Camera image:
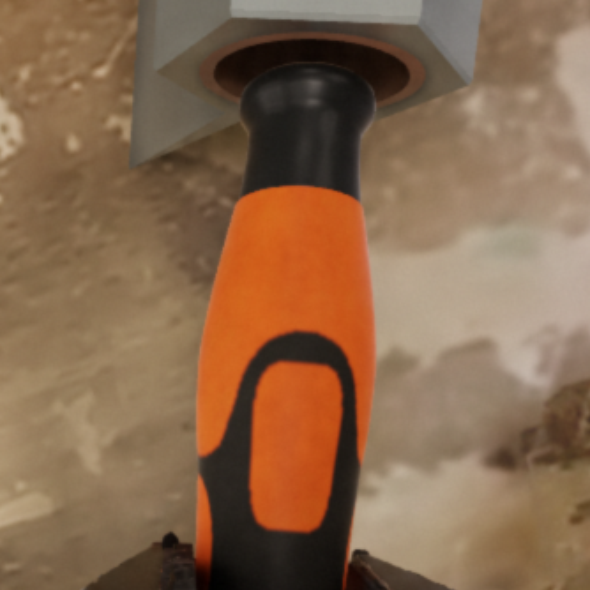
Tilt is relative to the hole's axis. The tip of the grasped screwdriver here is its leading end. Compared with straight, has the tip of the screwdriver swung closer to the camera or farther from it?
farther
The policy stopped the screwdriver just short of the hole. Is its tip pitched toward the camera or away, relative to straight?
Its tip is pitched away from the camera.
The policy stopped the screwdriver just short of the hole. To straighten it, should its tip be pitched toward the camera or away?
Its tip should be pitched toward the camera.
